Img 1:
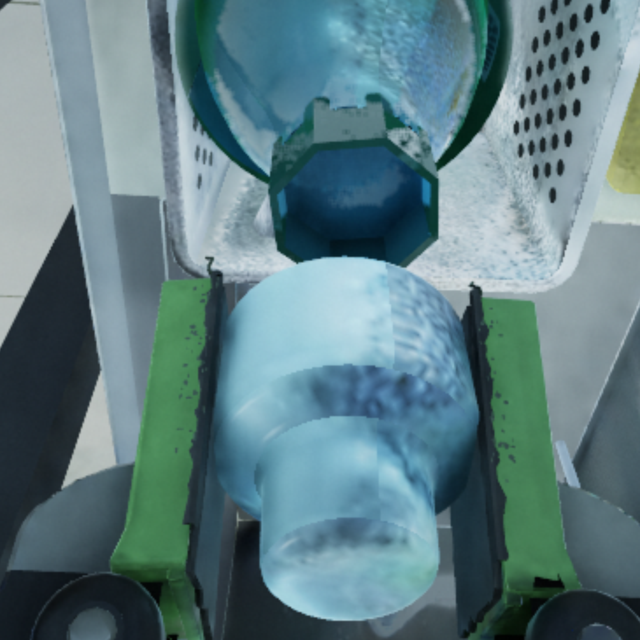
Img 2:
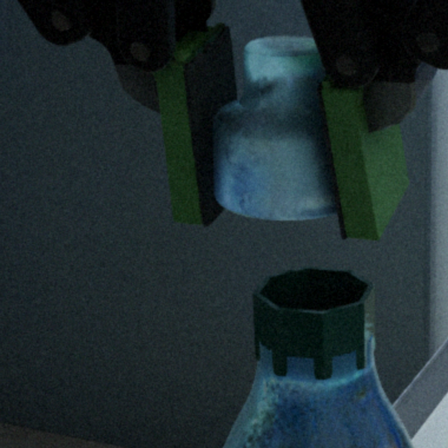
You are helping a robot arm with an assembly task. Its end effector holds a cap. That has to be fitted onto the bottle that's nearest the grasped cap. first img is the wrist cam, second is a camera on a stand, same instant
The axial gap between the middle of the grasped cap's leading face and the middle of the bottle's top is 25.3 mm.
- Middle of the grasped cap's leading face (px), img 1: (342, 352)
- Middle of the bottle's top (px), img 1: (355, 216)
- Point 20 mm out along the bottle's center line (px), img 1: (360, 290)
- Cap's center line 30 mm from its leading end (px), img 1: (348, 531)
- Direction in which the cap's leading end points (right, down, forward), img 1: [-0.01, -0.61, 0.79]
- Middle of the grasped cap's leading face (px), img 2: (290, 197)
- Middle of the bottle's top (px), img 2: (314, 289)
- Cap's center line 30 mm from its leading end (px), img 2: (287, 69)
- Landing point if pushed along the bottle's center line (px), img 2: (293, 298)
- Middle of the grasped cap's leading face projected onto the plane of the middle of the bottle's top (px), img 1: (338, 251)
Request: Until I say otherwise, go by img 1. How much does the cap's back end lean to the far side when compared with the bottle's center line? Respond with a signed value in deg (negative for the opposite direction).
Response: -1
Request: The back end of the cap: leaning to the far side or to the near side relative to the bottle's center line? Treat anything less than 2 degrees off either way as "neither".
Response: neither
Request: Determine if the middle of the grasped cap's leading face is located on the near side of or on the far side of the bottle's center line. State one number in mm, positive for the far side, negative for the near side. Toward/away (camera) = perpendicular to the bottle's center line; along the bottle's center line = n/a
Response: 7
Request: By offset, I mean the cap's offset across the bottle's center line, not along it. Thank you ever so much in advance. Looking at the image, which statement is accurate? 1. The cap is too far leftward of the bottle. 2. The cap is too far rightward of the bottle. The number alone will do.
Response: 1
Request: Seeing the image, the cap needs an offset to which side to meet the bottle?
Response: The right
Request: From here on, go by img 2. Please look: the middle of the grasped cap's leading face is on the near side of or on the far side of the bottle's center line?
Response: Near side
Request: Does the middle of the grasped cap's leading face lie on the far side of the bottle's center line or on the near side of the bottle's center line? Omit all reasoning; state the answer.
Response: Near side
